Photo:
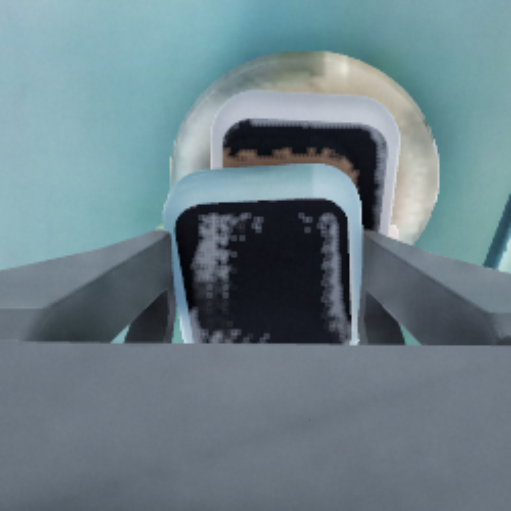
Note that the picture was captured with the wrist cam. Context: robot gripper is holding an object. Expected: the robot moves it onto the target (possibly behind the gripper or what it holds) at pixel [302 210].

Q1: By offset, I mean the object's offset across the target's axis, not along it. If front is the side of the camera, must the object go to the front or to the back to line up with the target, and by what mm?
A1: To the front, 10 mm.
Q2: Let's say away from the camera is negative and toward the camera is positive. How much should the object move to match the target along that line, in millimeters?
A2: +10 mm
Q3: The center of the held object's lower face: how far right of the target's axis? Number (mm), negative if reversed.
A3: -6
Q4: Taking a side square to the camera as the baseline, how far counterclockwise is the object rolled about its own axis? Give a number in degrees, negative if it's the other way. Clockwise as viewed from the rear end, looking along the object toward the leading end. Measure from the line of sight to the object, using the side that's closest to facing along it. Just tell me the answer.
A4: +7
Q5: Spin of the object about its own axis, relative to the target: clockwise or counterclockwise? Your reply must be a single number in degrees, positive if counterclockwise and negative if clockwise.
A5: +6
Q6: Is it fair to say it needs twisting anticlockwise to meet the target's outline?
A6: No
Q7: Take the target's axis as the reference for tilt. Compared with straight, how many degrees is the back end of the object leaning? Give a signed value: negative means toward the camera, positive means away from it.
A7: +2°
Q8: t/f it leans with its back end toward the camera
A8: false
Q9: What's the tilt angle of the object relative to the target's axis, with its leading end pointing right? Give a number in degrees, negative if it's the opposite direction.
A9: -1
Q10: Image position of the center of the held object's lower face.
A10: (268, 257)
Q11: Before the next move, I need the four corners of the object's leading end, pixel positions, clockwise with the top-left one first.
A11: (162, 168), (357, 158), (361, 334), (192, 343)
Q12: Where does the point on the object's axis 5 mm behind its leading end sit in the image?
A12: (268, 272)
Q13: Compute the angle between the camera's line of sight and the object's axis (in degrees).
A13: 37
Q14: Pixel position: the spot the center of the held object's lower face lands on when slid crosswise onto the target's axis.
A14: (302, 214)
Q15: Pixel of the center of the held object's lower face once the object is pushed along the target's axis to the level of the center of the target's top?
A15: (269, 252)
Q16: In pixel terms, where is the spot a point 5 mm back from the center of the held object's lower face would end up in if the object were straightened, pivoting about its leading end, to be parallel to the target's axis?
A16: (267, 272)
